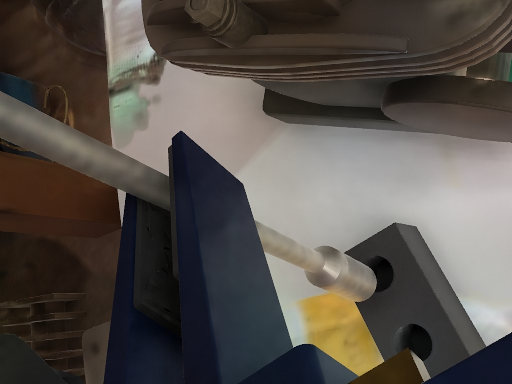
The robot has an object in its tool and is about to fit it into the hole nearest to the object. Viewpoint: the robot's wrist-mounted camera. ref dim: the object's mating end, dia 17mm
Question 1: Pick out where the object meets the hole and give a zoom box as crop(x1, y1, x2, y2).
crop(290, 220, 420, 350)
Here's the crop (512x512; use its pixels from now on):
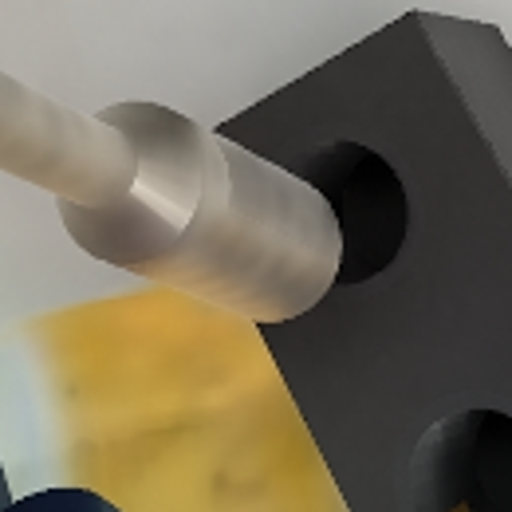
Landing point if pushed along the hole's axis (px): [364, 240]
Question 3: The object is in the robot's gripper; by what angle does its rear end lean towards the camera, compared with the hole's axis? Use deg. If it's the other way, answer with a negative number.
-1
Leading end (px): [272, 248]
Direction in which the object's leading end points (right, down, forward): [0.56, 0.31, 0.77]
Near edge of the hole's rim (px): [408, 207]
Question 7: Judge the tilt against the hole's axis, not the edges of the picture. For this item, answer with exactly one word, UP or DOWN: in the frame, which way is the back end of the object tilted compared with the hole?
UP
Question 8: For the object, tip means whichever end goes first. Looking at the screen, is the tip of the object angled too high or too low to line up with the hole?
Too low
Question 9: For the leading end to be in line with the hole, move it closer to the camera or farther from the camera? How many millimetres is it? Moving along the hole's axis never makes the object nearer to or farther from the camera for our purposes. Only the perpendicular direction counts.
Farther, 3 mm
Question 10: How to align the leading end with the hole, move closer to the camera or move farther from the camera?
Farther
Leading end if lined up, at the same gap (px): [243, 217]
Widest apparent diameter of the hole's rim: 147 px
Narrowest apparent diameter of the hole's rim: 138 px
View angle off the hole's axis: 20°
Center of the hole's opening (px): [337, 212]
